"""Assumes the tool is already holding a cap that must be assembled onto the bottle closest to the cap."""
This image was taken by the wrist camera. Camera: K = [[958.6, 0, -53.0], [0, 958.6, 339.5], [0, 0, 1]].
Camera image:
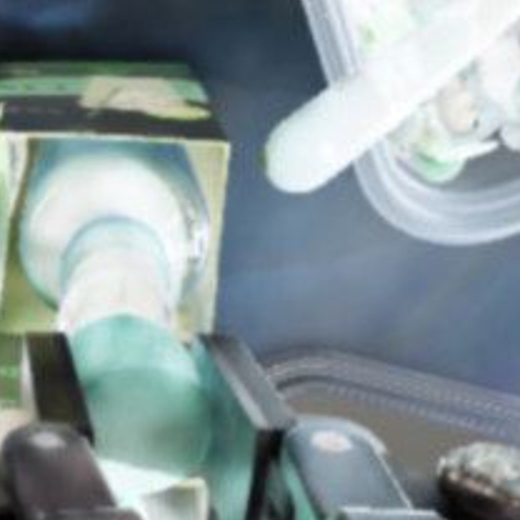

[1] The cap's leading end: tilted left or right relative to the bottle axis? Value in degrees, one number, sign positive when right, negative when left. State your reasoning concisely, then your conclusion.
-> Leading end at [118, 376]
20 mm back along its center line: [138, 431]
If it were straight, that would be at [120, 431]
The difference has a component of 17.4 px right
At about 6.17 px/mm, that's 17.4 / 6.17 = 2.8 mm
Its tail end leans asin(2.8 / 20) = 8° that way, so its leading end points left
Answer: -8
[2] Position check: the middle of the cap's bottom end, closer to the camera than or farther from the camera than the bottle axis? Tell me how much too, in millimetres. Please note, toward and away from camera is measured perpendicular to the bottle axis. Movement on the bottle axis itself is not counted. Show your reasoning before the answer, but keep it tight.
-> Leading end at [118, 376], bottle at [117, 353]
Gap along the axis ≈ 10.6 mm
Pushed straight on, it lands at [117, 351]
Its miss has a component of 1.3 px closer to the camera
Scale that way ≈ 4.66 px/mm
Offset = 1.3 / 4.66 = 0.3 mm
Answer: Closer, 0.3 mm
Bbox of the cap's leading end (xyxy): [50, 314, 186, 435]
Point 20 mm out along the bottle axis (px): [119, 401]
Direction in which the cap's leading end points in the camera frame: [0.00, -0.42, 0.91]
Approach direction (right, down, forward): [0.14, -0.42, 0.90]
